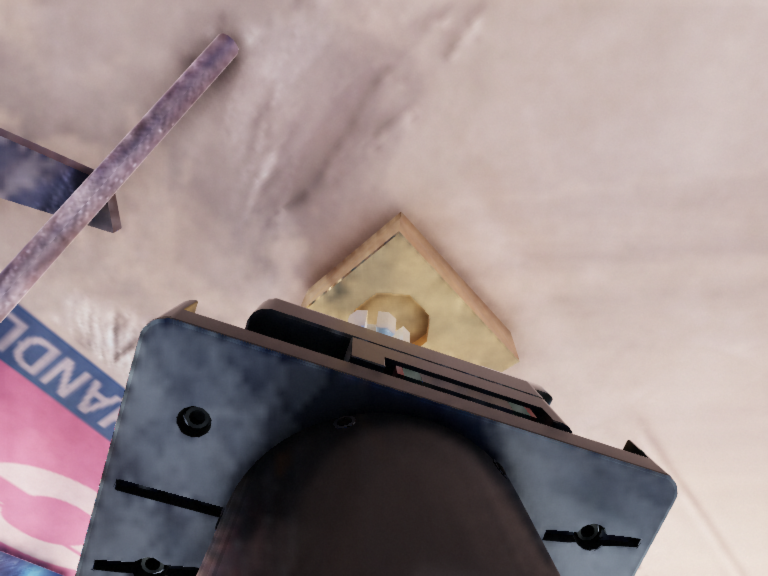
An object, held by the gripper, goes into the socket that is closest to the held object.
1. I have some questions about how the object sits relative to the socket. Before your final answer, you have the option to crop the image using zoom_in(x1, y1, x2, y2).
zoom_in(250, 190, 470, 410)
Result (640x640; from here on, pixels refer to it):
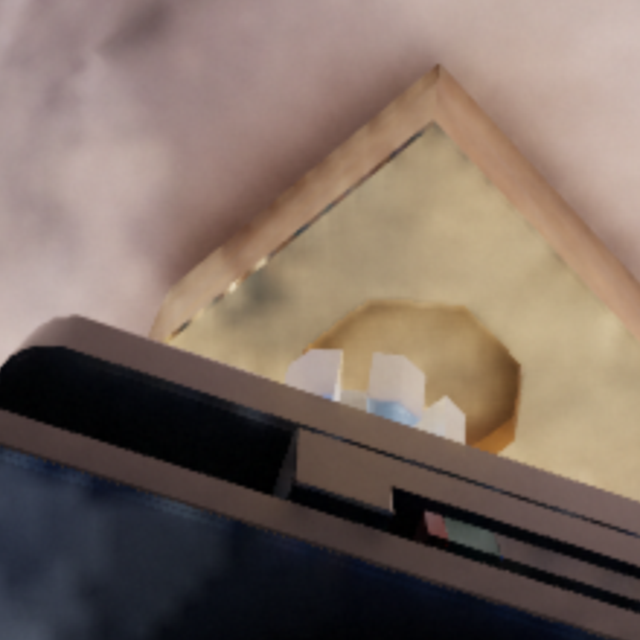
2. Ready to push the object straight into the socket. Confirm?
No. Shift the object 7.4 mm to the right and 7.9 mm away from the viewer. Then push it straight in.
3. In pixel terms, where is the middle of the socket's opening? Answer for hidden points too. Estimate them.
[410, 396]
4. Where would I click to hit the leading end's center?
[354, 441]
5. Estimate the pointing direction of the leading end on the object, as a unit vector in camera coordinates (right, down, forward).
[0.07, -0.48, 0.88]
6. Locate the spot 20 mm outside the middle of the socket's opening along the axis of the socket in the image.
[402, 470]
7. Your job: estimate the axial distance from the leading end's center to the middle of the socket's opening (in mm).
25.4 mm
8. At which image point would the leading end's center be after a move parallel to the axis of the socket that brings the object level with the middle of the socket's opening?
[369, 349]
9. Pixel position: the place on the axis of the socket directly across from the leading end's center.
[400, 492]
